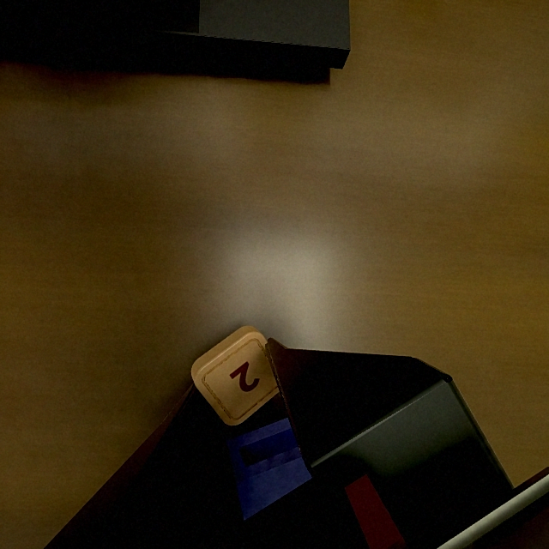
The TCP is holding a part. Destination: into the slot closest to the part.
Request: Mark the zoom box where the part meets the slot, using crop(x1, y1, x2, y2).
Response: crop(180, 310, 370, 500)
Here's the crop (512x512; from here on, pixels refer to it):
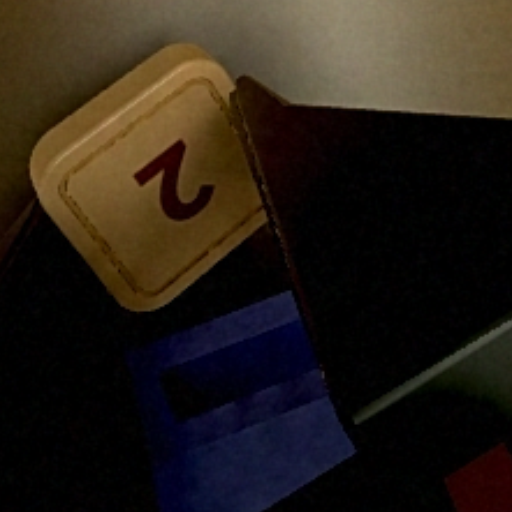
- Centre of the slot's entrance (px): (264, 359)
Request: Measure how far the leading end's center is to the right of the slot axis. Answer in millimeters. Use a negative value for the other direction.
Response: -1.9
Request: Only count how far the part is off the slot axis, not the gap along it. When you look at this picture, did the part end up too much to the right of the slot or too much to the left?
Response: left
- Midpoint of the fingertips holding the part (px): (195, 218)
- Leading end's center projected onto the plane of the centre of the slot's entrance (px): (238, 320)
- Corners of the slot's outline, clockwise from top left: (157, 373), (354, 298), (376, 344), (164, 427)
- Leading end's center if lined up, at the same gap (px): (240, 279)
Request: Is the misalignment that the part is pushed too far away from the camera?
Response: Yes
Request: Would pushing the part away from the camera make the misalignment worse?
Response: Yes
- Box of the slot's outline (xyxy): [157, 298, 376, 427]
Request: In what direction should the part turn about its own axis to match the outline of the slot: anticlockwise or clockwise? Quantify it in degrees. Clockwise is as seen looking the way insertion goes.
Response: 13° clockwise
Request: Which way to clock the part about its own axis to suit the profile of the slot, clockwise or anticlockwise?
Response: Clockwise
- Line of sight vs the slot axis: 44°
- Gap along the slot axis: 13.9 mm
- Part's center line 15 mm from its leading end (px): (161, 170)
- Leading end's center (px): (213, 245)
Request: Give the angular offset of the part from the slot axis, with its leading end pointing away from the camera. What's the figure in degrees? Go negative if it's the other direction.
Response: 1
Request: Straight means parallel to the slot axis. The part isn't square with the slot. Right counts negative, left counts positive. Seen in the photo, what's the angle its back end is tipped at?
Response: 14°
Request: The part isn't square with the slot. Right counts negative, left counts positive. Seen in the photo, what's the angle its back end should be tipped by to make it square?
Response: -14°
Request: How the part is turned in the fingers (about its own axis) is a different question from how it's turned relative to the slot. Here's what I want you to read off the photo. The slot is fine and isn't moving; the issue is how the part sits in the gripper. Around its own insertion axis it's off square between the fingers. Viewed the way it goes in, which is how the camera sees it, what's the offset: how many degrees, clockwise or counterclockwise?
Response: 13 degrees counterclockwise
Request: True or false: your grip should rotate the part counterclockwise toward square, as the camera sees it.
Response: False
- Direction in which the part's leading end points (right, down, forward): [0.45, 0.82, 0.35]
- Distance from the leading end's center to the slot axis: 8.5 mm
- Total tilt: 14°
